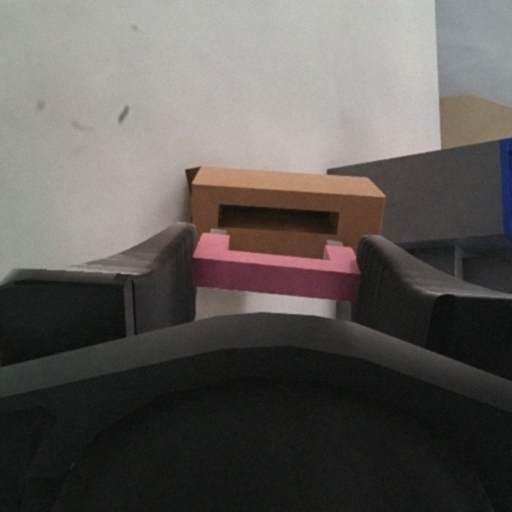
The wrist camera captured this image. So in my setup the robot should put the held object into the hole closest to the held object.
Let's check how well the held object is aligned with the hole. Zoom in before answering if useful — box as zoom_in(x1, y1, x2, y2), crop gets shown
zoom_in(140, 160, 350, 370)
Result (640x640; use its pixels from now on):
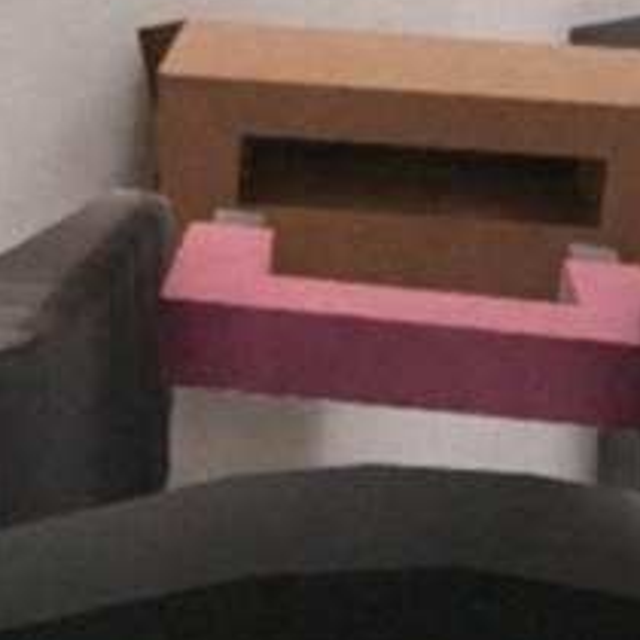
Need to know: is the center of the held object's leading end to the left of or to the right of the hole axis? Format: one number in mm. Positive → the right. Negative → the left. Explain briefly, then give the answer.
Leading end at (412, 238), hole at (421, 181)
Gap along the axis ≈ 29.0 mm
Pushed straight in, it lands at (405, 169)
Its miss has a component of 16.3 px to the left
Scale that way ≈ 8.2 px/mm
Offset = 16.3 / 8.2 = 2.0 mm
=> -2.0
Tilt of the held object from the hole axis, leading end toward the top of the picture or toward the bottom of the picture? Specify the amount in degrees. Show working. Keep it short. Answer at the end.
Leading end at (412, 238)
30 mm back along its center line: (415, 328)
If it were straight, that would be at (422, 336)
The difference has a component of 8.1 px toward the top of the picture
At about 10.54 px/mm, that's 8.1 / 10.54 = 0.8 mm
Its tail end leans asin(0.8 / 30) = 2° that way, so its leading end points toward the bottom of the picture
=> Down, 2 deg
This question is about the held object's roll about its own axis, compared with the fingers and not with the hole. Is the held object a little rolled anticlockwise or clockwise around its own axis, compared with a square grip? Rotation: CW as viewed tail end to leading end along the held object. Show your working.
Across its leading end, its midline runs from (228, 220) to (595, 256)
Square in the fingers, that would run from (228, 228) to (596, 249)
So it's rolled about 3° clockwise
=> Clockwise
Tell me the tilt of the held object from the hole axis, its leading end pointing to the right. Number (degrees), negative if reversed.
+1
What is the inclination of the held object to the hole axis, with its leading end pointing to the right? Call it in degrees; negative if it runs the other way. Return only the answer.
+1
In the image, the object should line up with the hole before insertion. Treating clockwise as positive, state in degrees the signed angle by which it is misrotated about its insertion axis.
+2°
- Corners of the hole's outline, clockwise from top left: (240, 134), (608, 159), (599, 228), (236, 203)
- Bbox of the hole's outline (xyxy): [236, 134, 608, 228]
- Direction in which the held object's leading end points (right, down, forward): [0.02, -0.30, 0.95]
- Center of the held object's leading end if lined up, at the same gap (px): (430, 253)
